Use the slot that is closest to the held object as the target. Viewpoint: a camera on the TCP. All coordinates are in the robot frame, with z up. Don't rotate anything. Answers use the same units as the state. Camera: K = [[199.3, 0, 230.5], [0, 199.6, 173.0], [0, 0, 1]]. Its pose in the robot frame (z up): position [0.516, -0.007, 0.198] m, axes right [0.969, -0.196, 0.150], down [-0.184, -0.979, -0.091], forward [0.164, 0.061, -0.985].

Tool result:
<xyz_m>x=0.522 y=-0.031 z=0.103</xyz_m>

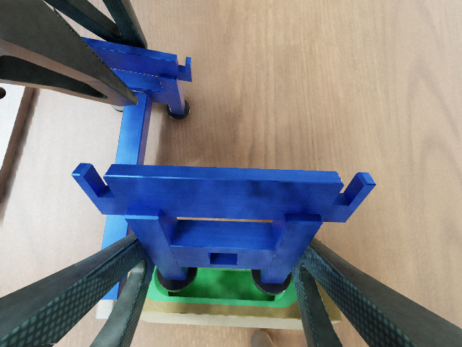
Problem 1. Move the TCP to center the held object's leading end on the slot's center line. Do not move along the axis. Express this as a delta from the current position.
x=-0.002 y=0.001 z=0.000
